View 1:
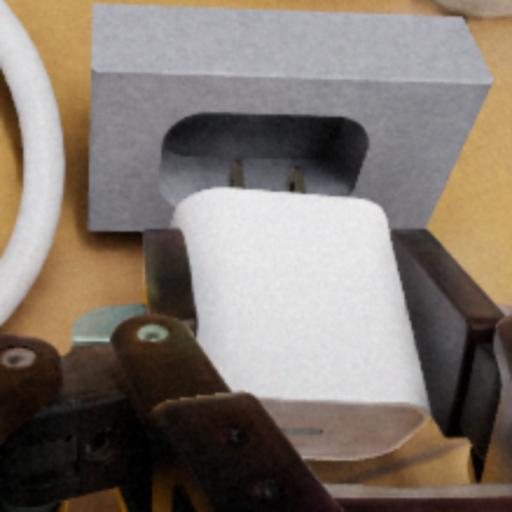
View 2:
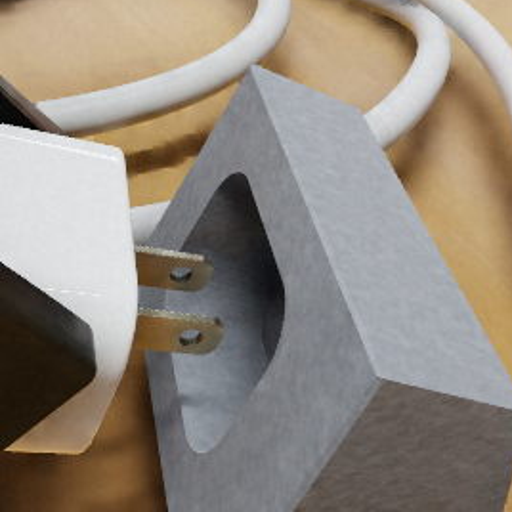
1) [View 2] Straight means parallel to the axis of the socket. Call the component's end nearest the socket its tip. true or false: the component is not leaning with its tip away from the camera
true
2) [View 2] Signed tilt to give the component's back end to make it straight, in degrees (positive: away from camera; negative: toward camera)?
-4°
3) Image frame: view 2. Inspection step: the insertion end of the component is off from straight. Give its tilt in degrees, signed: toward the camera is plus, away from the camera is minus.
4°
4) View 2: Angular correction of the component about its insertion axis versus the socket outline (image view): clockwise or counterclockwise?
counterclockwise
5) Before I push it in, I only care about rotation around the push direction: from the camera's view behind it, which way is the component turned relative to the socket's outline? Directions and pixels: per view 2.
Clockwise
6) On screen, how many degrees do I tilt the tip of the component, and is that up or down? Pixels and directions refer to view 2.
7°, down
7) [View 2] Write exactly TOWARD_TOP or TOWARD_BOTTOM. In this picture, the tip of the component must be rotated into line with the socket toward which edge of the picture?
TOWARD_BOTTOM
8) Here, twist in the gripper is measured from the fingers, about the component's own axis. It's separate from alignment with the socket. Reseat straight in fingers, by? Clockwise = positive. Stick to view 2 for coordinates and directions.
-8°
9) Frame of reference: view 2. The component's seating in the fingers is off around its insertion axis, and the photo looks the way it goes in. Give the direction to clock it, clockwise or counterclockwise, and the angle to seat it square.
counterclockwise, 8°
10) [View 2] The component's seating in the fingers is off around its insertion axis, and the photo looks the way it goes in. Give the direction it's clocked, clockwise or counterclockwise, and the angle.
clockwise, 8°
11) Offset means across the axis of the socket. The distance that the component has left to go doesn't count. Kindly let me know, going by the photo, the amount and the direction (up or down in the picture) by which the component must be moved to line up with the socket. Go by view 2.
Up, 0.7 mm
